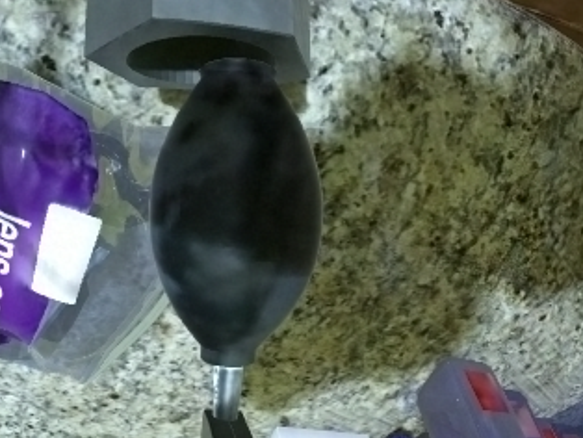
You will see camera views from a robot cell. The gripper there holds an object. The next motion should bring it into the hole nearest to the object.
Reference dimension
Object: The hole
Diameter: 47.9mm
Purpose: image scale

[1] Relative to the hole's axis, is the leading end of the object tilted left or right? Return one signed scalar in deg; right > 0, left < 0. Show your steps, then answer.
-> Leading end at [238, 69]
50 mm back along its center line: [236, 220]
If it were straight, that would be at [234, 220]
The difference has a component of 2.1 px right
At about 3.23 px/mm, that's 2.1 / 3.23 = 0.7 mm
Its tail end leans asin(0.7 / 50) = 1° that way, so its leading end points left
So: -1
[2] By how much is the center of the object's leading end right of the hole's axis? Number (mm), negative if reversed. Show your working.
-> Leading end at [238, 69], hole at [202, 63]
Gap along the axis ≈ 2.8 mm
Pushed straight in, it lands at [238, 62]
Its miss has a component of 36.2 px right
Scale that way ≈ 3.19 px/mm
Offset = 36.2 / 3.19 = 11.3 mm
So: 11.3
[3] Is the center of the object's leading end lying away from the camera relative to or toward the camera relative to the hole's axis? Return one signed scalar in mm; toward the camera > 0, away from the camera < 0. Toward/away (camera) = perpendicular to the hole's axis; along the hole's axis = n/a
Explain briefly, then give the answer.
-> Leading end at [238, 69], hole at [202, 63]
Gap along the axis ≈ 2.8 mm
Pushed straight in, it lands at [238, 62]
Its miss has a component of 2.6 px toward the camera
Scale that way ≈ 1.02 px/mm
Offset = 2.6 / 1.02 = 2.5 mm
So: 2.5
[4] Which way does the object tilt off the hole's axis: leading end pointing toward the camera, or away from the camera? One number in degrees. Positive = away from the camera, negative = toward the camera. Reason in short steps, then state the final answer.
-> If it were straight, the object would be seen about 70° from end-on
It's seen about 70° from end-on
Its tail end leans 70 - 70 = 0°
So: 0
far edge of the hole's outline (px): [204, 84]
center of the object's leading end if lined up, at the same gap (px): [201, 71]
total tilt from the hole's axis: 1 degree
